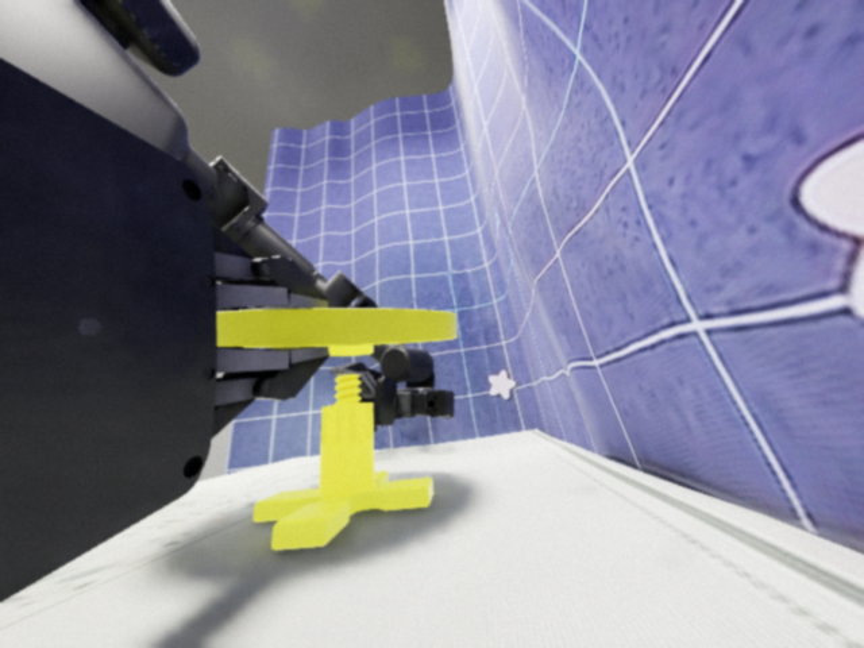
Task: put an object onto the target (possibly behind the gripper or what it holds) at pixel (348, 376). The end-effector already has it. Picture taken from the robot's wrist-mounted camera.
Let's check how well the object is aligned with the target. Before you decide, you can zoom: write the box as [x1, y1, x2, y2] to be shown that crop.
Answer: [280, 260, 420, 400]
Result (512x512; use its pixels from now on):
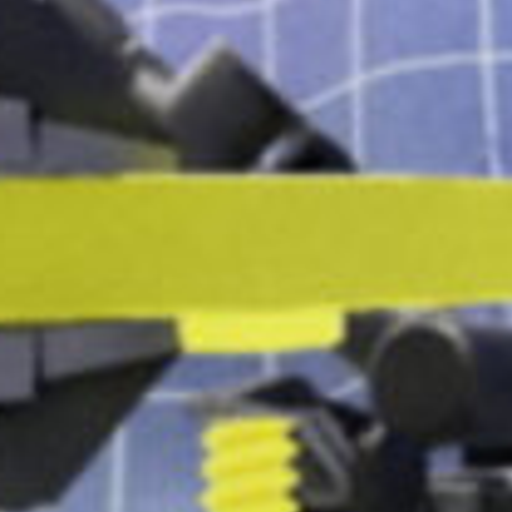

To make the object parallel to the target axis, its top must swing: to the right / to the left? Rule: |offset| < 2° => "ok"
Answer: ok

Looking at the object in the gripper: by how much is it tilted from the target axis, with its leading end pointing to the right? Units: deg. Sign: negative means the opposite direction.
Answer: +1

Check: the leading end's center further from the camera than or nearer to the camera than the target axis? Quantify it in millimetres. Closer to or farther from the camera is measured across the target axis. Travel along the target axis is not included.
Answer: Hard to tell from this view: probably between 13.0 mm nearer and 15.0 mm further. A closer look or another angle would help.

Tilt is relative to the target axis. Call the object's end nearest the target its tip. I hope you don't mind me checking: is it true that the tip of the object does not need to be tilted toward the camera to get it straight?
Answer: No

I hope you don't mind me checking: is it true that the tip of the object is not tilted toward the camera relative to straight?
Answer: Yes
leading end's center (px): (257,344)
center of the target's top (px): (250,426)
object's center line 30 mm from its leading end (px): (255,222)
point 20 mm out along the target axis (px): (250,344)
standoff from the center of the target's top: 20.0 mm
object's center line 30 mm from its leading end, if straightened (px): (257,230)
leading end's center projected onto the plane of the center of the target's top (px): (257,426)
